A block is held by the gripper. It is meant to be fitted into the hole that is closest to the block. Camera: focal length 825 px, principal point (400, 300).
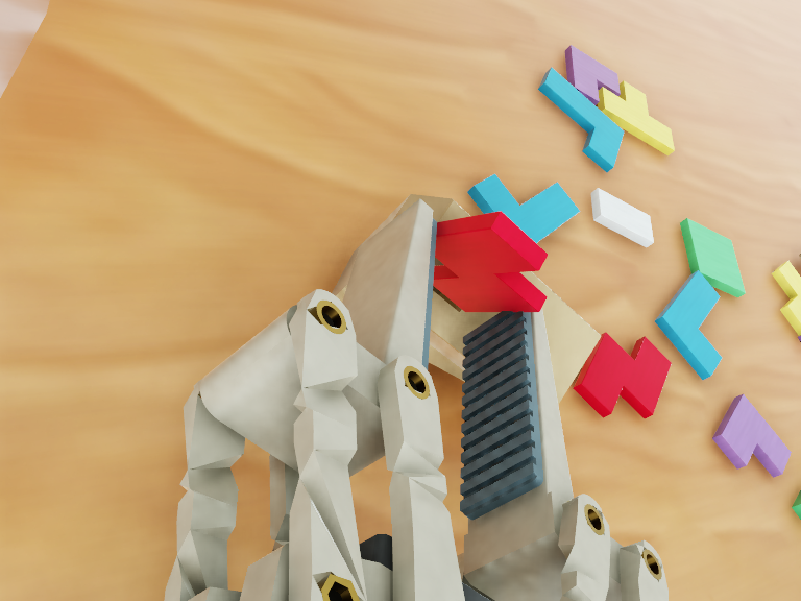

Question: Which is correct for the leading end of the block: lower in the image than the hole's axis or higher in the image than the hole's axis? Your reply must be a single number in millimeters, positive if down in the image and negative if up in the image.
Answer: 0.1

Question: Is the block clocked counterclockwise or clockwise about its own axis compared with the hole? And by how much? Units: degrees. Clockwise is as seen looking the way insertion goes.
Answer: clockwise, 1.2°

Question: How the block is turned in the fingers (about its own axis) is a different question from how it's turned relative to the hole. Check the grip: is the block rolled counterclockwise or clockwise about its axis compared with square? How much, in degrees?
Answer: counterclockwise, 0.5°

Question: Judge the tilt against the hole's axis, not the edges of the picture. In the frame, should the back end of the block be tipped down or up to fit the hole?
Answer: down

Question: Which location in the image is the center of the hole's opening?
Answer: (445, 287)

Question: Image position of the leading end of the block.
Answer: (449, 289)

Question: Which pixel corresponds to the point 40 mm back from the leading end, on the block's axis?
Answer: (552, 284)

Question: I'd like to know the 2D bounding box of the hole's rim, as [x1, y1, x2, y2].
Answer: [419, 261, 470, 312]

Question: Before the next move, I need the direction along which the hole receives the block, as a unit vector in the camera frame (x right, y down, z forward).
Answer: [-0.47, -0.17, 0.87]

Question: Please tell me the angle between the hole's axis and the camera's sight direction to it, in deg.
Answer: 32.4°

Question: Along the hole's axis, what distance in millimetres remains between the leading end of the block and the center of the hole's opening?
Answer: 2.3 mm

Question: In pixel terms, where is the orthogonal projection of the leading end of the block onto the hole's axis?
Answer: (450, 288)

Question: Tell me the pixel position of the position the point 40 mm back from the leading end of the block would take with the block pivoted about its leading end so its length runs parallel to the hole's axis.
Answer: (546, 318)
